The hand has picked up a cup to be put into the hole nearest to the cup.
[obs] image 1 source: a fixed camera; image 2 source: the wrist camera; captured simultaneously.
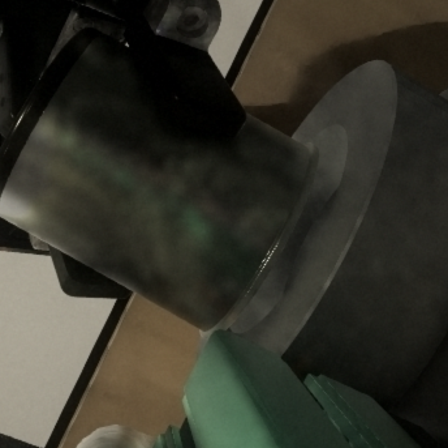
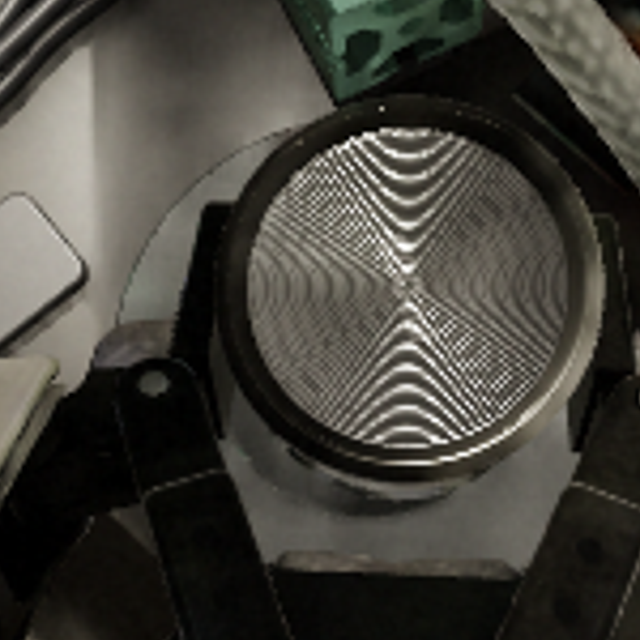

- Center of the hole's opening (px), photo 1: (283, 226)
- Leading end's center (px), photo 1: (261, 241)
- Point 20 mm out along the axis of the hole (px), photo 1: (222, 195)
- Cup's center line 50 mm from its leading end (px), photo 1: (105, 153)
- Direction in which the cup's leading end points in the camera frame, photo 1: [0.85, 0.49, 0.21]
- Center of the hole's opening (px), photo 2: (366, 358)
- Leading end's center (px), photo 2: (398, 345)
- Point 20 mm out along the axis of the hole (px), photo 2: (366, 339)
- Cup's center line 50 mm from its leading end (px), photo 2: (403, 307)
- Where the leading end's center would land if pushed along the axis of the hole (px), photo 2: (398, 348)
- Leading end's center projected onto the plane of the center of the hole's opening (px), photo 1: (271, 247)
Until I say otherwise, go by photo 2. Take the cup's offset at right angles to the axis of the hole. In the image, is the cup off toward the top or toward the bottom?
Top
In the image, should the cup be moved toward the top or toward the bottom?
Bottom
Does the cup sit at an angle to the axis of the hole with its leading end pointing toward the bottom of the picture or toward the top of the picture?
Up
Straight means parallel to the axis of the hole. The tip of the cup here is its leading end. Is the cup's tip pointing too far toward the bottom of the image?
No
